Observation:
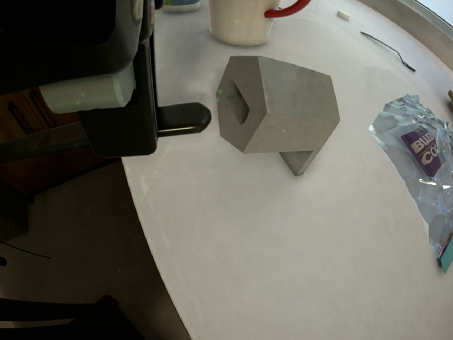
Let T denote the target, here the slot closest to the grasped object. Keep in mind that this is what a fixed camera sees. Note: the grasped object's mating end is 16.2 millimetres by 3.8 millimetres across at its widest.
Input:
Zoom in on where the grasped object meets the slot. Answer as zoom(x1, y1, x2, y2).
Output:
zoom(150, 40, 310, 200)
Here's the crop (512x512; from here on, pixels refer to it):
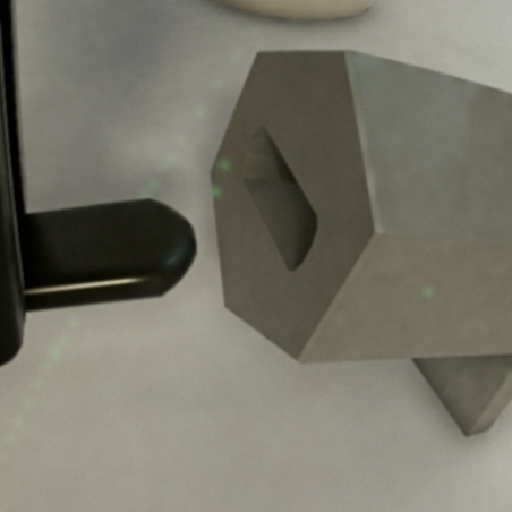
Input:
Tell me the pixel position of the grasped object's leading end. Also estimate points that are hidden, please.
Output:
(195,240)
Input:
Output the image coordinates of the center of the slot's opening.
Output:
(276,195)
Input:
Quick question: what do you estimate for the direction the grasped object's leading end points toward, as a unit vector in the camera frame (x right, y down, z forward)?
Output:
[0.99, -0.11, 0.11]
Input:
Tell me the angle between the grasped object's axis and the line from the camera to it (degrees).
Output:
86
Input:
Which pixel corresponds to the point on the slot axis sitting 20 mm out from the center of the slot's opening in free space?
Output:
(119,187)
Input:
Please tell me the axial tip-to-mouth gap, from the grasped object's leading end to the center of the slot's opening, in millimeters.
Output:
13.4
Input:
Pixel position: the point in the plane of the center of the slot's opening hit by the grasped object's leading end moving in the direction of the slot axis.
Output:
(303,243)
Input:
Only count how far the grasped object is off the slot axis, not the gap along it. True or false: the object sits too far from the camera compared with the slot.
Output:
False
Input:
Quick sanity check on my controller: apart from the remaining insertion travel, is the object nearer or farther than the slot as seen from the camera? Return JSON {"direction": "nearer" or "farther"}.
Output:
{"direction": "nearer"}
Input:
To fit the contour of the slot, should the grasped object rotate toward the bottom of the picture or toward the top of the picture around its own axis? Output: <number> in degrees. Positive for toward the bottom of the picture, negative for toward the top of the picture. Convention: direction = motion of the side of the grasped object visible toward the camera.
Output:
+11
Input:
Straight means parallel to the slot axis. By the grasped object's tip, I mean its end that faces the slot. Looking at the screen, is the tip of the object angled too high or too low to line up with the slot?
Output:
Too high
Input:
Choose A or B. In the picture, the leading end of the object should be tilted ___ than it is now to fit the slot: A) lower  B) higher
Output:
A
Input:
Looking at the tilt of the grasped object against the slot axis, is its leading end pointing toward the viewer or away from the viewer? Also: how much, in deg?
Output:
19° toward
